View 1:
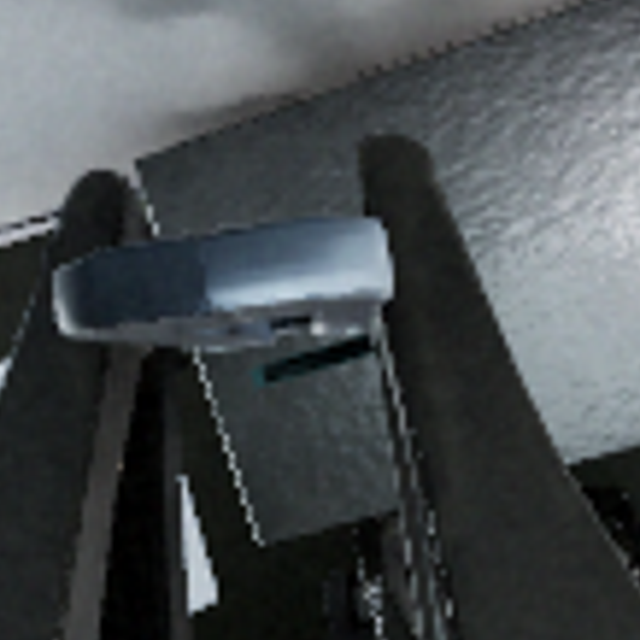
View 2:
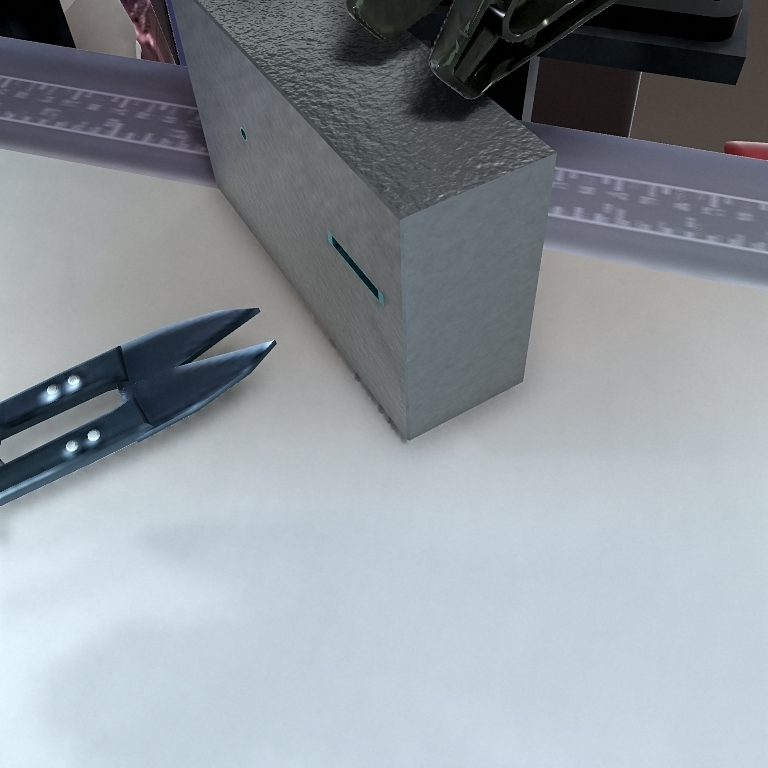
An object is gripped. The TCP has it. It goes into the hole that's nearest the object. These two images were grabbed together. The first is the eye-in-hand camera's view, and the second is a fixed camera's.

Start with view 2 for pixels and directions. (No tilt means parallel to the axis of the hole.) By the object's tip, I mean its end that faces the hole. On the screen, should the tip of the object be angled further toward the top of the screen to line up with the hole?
No
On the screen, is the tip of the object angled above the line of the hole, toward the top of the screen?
Yes
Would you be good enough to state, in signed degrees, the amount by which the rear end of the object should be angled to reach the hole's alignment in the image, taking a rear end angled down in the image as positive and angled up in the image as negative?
-1.9°
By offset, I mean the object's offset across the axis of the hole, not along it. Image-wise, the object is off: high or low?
Low
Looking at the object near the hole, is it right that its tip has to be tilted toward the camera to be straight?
No
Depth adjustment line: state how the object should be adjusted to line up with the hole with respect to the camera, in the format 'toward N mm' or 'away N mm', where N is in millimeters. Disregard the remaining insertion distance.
toward 7.7 mm
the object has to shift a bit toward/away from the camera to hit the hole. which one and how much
toward, 7.7 mm
